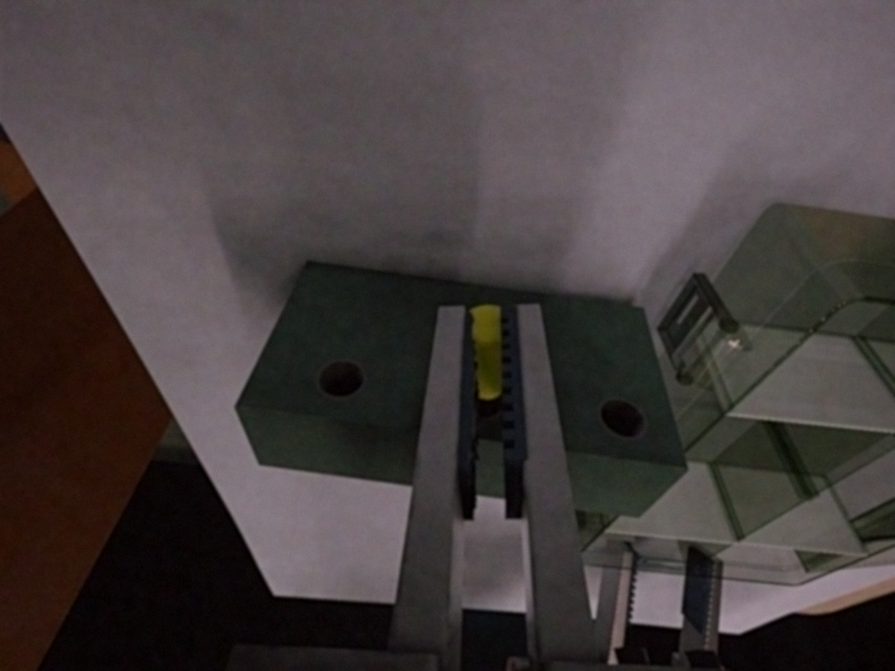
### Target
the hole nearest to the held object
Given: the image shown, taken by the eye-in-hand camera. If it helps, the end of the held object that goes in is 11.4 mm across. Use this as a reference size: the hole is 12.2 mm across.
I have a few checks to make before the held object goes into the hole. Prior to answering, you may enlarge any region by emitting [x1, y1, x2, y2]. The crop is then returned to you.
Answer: [410, 290, 560, 440]
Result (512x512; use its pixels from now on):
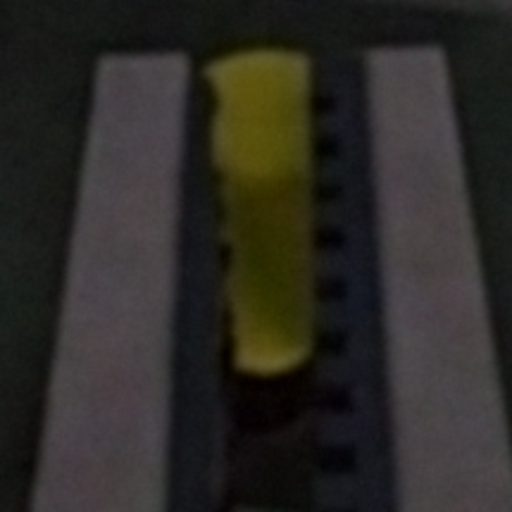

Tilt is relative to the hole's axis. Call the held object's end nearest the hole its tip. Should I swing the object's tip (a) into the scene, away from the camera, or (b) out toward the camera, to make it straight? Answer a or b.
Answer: a

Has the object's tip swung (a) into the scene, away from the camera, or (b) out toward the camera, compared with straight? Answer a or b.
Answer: b

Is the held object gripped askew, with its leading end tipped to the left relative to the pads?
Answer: yes

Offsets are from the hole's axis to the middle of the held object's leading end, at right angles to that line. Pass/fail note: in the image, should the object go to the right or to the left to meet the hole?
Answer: To the left

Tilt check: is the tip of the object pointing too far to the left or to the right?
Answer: right

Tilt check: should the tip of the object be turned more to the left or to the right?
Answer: left

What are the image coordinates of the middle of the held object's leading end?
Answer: (262, 340)

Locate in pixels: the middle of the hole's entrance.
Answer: (246, 368)

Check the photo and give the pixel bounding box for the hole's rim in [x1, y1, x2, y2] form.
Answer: [171, 307, 321, 433]

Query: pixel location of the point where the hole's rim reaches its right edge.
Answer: (320, 389)

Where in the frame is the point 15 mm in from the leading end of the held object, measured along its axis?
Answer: (267, 205)

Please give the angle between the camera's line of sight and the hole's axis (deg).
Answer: 36

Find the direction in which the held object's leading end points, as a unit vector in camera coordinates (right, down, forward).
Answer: [0.03, 0.73, 0.68]

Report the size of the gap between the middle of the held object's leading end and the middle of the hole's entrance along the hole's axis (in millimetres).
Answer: 3.8

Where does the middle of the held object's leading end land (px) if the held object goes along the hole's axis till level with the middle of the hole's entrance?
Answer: (254, 368)
